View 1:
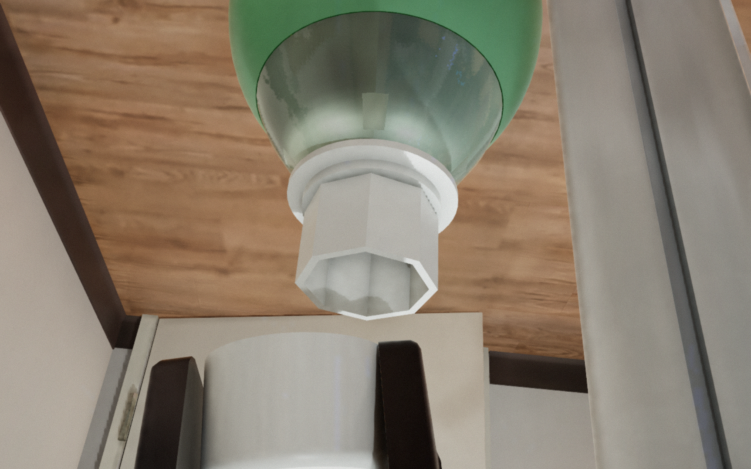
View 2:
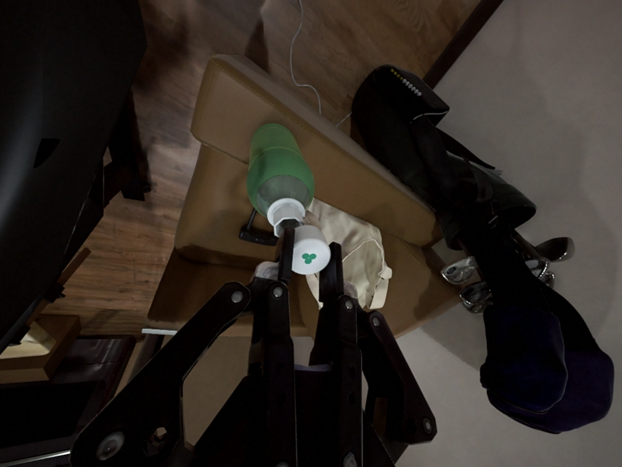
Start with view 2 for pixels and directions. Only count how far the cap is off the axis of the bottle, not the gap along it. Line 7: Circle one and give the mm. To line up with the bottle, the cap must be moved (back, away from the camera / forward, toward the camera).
Forward, toward the camera, 4.2 mm
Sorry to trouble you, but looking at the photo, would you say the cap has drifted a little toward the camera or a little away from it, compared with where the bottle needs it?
away
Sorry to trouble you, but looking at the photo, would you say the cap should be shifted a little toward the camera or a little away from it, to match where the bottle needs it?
toward
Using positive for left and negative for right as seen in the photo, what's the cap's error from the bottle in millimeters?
-9.7 mm
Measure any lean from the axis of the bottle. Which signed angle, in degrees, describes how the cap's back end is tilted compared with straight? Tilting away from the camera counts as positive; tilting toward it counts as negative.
-11°
